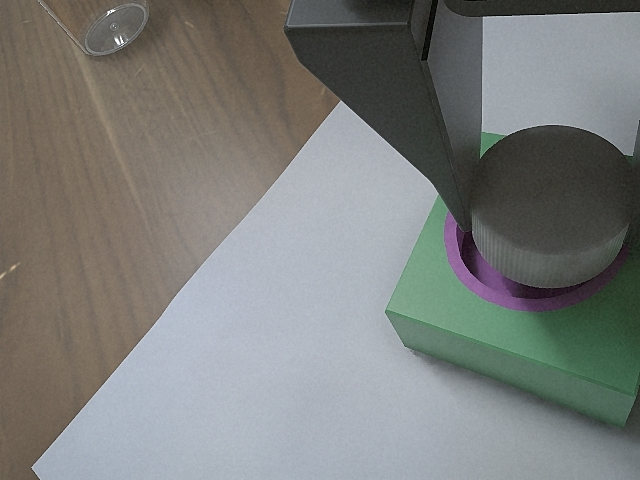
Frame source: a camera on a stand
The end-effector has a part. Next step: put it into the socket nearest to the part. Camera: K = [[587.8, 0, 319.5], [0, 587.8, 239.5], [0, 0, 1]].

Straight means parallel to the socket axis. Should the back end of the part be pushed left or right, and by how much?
Left, 4.6°

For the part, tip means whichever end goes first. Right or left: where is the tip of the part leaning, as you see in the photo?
left

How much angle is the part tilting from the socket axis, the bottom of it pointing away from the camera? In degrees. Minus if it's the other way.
0.6
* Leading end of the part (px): x=548, y=226
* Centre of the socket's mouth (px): x=533, y=228
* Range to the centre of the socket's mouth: 16.5 cm
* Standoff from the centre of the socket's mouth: 1.7 mm
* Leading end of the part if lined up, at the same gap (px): x=533, y=225
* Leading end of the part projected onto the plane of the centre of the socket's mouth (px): x=548, y=230
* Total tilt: 4.6°
